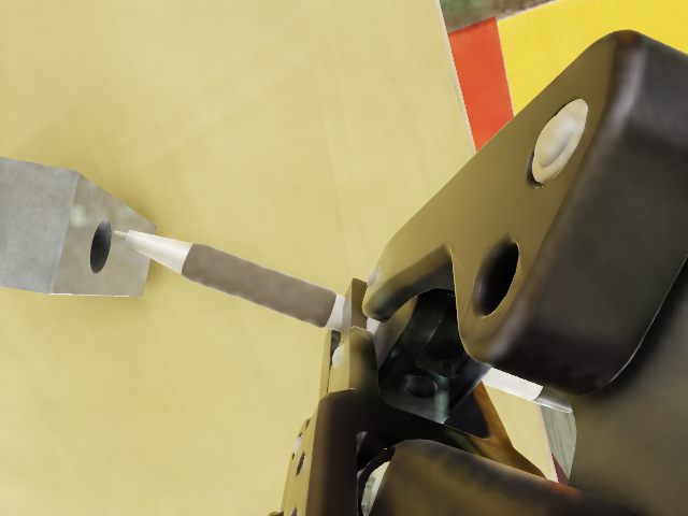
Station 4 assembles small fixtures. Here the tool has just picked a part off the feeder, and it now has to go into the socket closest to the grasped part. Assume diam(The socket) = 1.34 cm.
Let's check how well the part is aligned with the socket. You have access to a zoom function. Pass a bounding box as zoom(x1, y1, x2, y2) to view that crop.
zoom(30, 140, 230, 340)
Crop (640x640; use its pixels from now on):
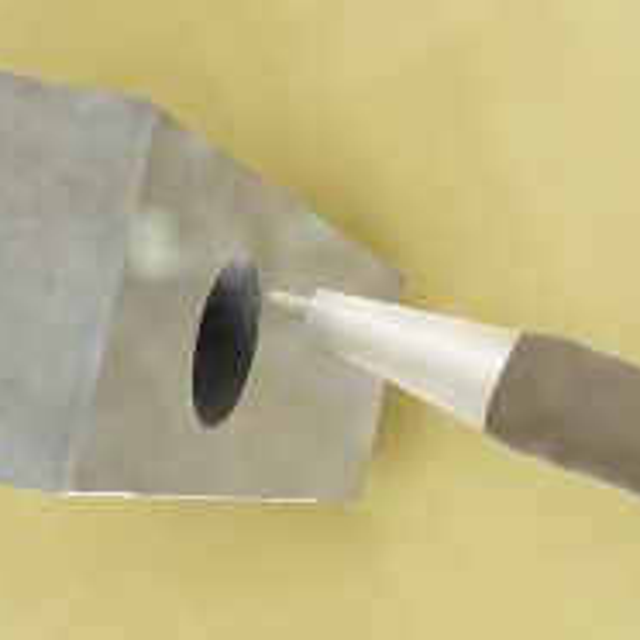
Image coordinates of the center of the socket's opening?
[228, 341]
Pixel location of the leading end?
[271, 298]
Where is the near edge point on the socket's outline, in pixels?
[196, 337]
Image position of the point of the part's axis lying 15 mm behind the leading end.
[460, 366]
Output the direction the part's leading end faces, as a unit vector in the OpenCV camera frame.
[-0.93, -0.35, -0.13]
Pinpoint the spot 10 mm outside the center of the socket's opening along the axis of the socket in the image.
[362, 364]
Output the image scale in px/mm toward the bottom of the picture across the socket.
13.1
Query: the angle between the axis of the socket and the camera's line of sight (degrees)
72
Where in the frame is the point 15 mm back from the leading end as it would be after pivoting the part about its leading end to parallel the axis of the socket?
[470, 332]
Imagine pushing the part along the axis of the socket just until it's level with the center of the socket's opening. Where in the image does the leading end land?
[240, 292]
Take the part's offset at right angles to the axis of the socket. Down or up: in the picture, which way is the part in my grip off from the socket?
up
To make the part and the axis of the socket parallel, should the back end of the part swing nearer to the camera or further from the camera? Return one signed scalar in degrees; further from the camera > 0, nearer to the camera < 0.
0
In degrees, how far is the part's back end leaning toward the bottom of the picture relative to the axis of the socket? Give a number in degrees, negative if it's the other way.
10
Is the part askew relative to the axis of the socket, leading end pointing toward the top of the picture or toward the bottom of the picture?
up
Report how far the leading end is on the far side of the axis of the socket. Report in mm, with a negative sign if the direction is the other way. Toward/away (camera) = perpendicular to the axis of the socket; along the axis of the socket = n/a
1
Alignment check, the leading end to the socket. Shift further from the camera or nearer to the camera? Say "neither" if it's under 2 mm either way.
neither
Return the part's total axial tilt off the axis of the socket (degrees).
10
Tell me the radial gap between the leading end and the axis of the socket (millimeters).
4
